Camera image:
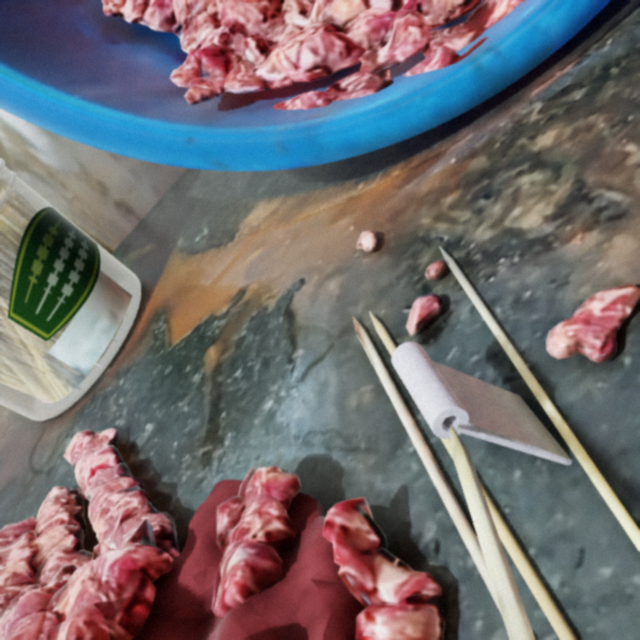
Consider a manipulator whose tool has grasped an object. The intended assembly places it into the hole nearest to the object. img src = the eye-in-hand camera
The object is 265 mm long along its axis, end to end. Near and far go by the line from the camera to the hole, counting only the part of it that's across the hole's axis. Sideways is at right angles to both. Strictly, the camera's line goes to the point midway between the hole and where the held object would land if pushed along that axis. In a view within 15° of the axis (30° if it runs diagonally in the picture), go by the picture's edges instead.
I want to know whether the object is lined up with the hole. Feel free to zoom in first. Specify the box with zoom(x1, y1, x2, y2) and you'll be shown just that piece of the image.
zoom(410, 380, 530, 500)
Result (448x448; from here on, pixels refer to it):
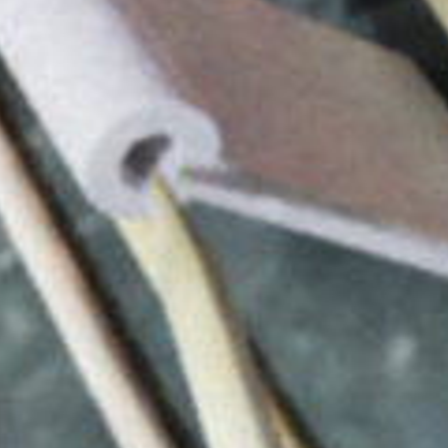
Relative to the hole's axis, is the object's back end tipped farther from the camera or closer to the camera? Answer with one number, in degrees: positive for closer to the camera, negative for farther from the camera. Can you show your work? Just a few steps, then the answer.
Leading end at (154, 172)
30 mm back along its center line: (227, 391)
If it were straight, that would be at (320, 431)
The difference has a component of 69.5 px closer to the camera
At about 9.67 px/mm, that's 69.5 / 9.67 = 7.2 mm
Its back end leans asin(7.2 / 30) = 14° that way, so its leading end points farther from the camera
Answer: +14
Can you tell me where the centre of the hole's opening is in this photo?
(152, 162)
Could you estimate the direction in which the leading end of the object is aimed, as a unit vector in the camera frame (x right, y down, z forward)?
[-0.01, -0.37, 0.93]
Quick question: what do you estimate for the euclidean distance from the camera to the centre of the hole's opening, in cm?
22.7 cm
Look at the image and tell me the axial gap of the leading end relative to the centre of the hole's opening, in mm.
1.2 mm
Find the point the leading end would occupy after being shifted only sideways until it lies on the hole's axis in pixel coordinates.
(158, 171)
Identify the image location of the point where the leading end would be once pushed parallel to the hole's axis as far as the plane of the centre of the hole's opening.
(148, 163)
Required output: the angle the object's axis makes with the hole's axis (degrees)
16 deg
